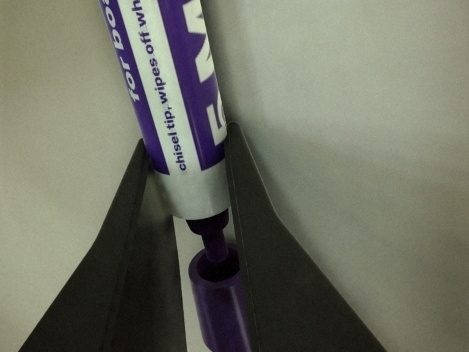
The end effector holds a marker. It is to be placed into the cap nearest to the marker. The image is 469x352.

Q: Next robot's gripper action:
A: It's lined up and straight, so push it straight in.
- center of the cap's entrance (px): (219, 263)
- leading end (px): (219, 261)
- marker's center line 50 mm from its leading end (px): (165, 59)
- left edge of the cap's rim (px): (196, 270)
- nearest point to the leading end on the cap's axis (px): (218, 261)
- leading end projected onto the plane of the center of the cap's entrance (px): (220, 263)
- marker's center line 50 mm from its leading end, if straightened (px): (165, 60)
